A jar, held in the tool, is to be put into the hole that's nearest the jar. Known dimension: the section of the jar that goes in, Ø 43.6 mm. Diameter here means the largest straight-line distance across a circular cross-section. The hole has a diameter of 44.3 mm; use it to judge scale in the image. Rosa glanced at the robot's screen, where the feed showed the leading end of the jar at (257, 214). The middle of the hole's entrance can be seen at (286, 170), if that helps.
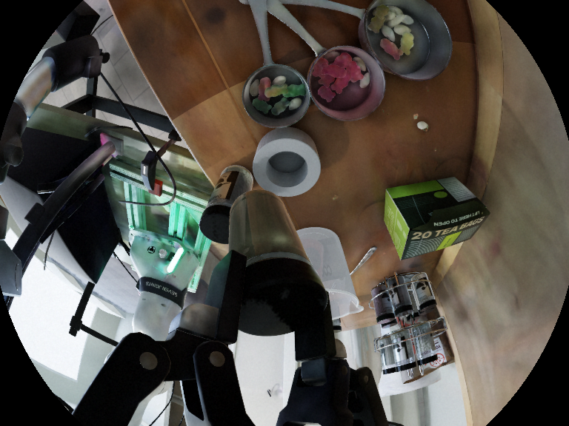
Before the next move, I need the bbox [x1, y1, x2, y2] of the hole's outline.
[265, 151, 307, 187]
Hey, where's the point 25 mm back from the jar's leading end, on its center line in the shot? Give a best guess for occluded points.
(261, 232)
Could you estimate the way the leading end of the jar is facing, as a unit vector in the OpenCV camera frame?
[-0.21, -0.47, 0.85]
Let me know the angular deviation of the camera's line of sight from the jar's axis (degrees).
29
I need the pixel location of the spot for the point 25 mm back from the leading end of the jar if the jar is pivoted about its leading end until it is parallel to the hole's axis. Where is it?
(253, 239)
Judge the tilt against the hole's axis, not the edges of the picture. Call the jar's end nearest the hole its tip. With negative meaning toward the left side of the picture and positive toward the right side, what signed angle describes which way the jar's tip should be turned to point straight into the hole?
+11°
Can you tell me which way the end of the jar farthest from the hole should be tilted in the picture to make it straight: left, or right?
Left
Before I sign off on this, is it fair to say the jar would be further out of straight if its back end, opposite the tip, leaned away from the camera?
No
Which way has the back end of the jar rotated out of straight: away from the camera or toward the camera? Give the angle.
Toward the camera, 16°
